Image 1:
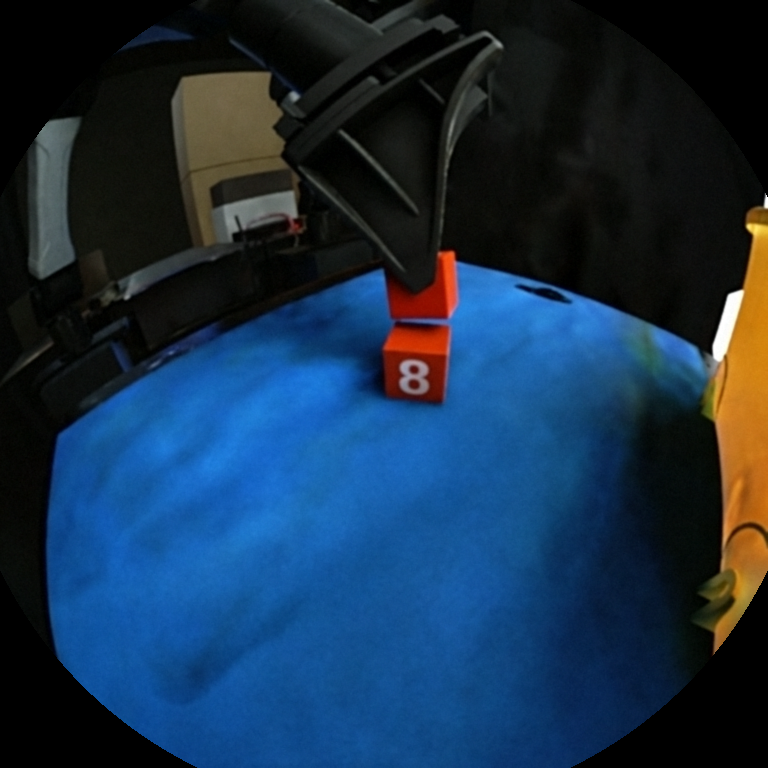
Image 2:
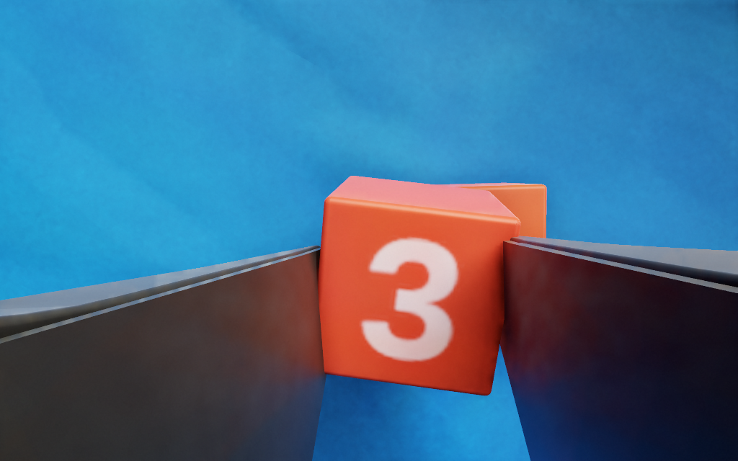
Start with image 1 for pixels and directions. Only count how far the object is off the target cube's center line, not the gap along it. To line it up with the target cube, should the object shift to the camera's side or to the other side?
the camera's side
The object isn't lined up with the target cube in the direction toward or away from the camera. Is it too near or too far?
Too far
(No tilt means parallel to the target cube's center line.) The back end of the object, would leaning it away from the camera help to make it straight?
No
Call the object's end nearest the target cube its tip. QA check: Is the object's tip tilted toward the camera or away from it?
The tip is tilted 8° toward the camera.
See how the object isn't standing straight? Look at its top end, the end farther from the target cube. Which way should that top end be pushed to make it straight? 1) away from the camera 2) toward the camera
2
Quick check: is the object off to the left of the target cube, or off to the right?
It's off to the right.
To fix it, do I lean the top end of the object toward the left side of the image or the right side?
Right side
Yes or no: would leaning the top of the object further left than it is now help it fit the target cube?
no
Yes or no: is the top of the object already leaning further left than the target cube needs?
yes
